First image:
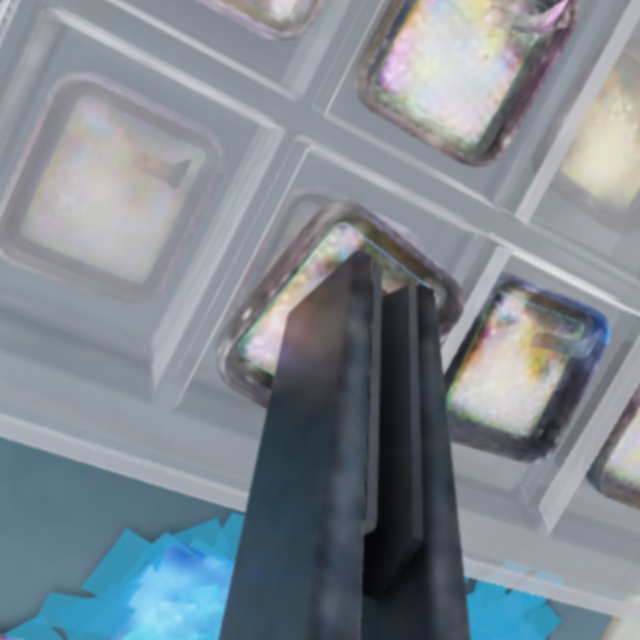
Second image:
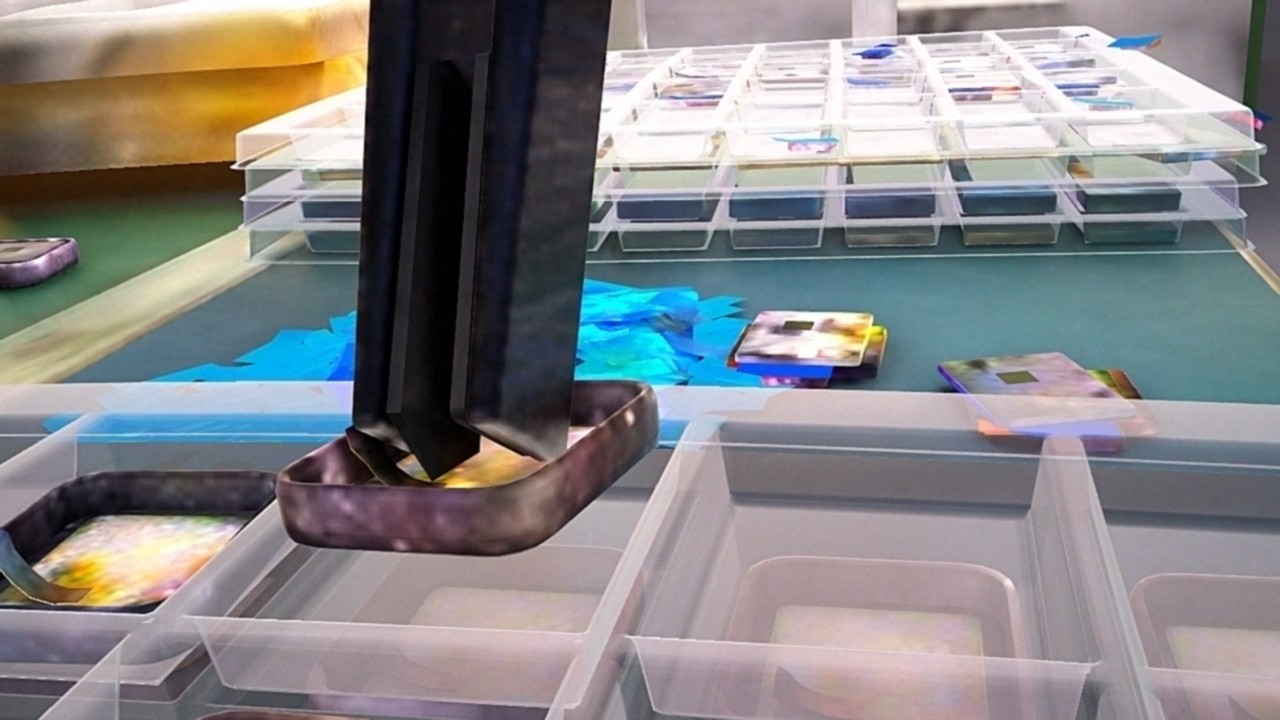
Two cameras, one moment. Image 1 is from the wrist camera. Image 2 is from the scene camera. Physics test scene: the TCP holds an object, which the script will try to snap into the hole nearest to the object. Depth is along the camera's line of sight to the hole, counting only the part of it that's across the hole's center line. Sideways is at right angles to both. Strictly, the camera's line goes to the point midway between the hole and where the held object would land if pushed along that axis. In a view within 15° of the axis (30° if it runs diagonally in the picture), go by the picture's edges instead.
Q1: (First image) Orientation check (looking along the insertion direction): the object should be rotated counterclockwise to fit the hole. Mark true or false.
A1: True
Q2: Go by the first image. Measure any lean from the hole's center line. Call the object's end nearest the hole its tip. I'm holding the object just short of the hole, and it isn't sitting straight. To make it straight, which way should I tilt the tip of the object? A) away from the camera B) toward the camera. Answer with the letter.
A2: A
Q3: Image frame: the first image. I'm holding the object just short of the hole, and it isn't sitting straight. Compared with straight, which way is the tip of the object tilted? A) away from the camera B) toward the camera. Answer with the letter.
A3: B
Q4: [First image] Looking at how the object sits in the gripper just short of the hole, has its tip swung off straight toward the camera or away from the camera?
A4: Its tip has swung 6° toward the camera.
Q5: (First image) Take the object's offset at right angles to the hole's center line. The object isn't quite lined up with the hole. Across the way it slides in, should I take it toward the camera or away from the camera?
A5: away
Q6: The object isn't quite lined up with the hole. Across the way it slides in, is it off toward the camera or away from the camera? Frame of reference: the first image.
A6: toward
